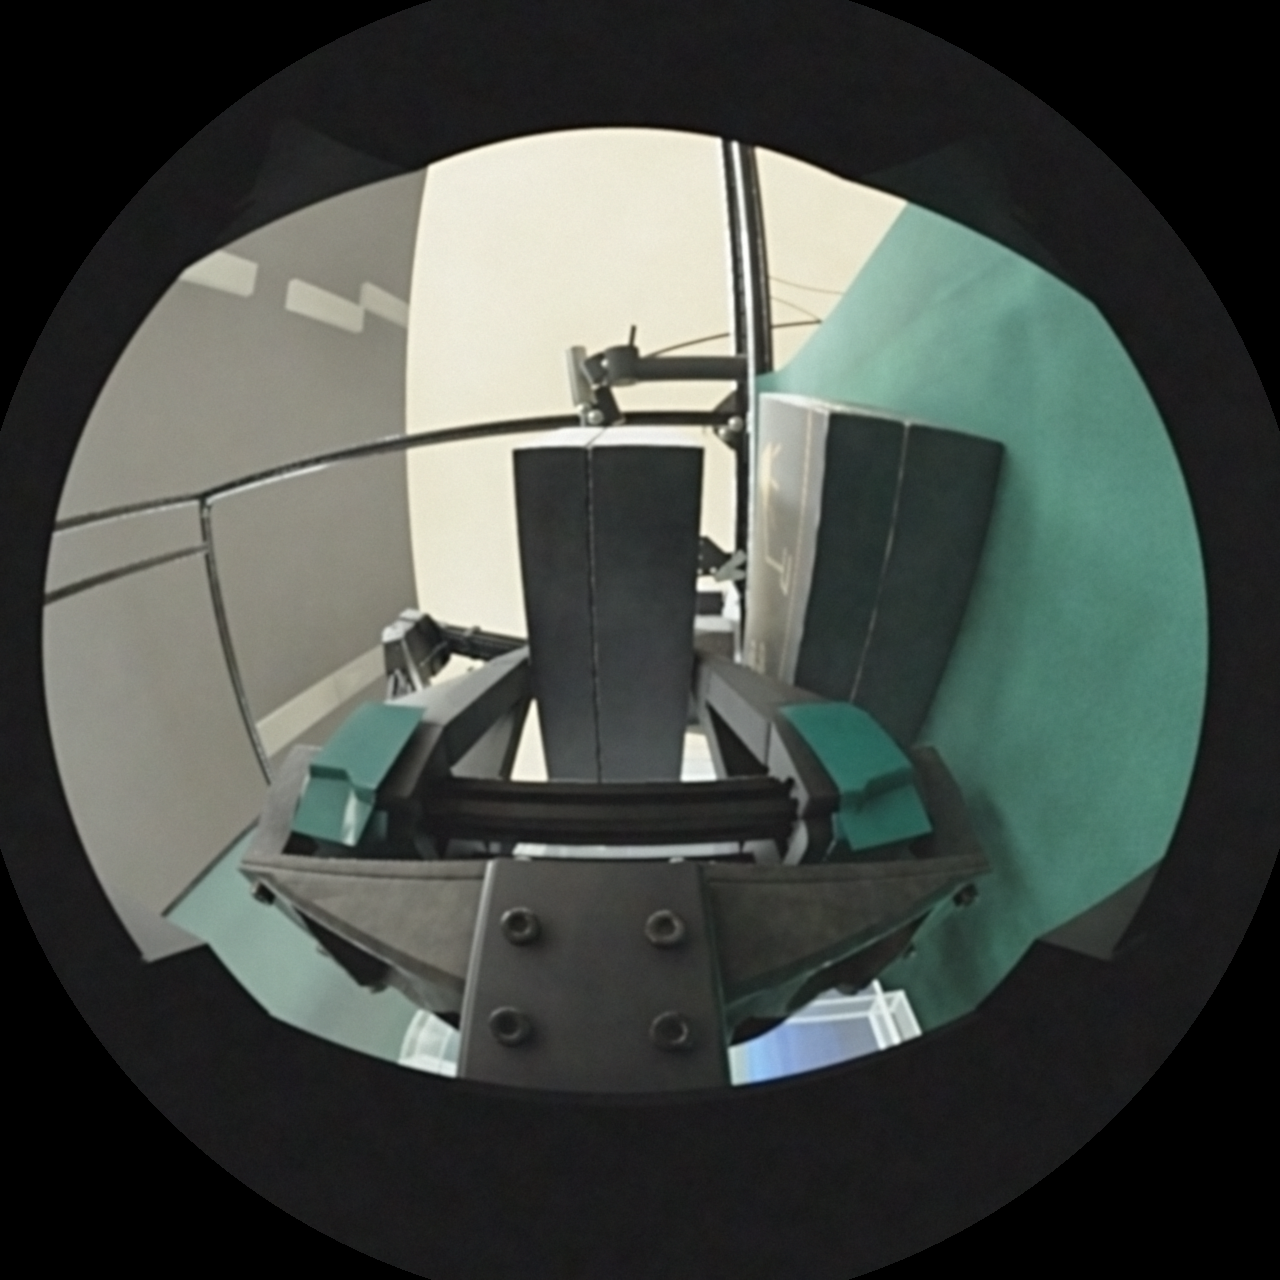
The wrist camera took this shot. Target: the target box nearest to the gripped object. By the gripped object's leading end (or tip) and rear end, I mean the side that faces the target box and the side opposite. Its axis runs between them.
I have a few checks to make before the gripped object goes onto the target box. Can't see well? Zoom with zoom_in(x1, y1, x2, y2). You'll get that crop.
zoom_in(310, 210, 970, 870)
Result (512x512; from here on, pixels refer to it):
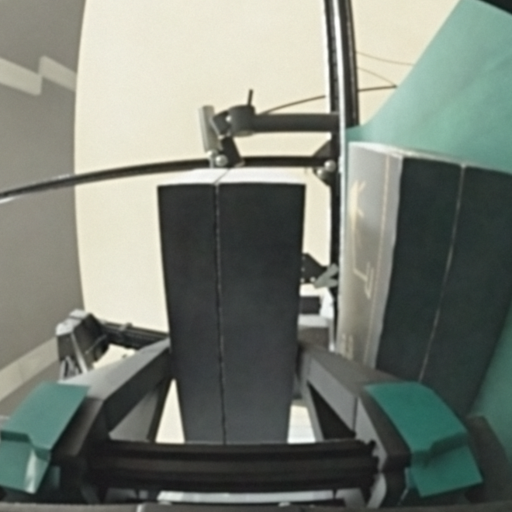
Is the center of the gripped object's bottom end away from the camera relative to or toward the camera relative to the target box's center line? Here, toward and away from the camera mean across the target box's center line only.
Away
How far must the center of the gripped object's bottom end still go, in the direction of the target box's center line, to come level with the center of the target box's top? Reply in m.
0.0317 m
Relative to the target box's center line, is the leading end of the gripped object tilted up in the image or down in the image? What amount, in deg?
0 degrees
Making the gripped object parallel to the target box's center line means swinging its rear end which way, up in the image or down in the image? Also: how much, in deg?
0 degrees
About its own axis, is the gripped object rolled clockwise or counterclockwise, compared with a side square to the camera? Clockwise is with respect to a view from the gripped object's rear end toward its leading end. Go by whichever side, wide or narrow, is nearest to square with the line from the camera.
Clockwise
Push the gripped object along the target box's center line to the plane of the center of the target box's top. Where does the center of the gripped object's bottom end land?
[348, 315]
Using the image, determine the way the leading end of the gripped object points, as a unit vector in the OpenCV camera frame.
[1.00, 0.01, 0.01]
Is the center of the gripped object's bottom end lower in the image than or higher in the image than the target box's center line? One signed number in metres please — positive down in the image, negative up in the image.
0.0066
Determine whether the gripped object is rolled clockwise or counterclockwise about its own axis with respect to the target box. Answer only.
Counterclockwise
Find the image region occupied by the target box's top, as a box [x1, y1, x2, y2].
[333, 141, 398, 474]
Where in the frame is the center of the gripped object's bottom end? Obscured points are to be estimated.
[287, 314]
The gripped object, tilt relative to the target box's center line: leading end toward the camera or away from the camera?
Away
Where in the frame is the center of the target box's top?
[355, 302]
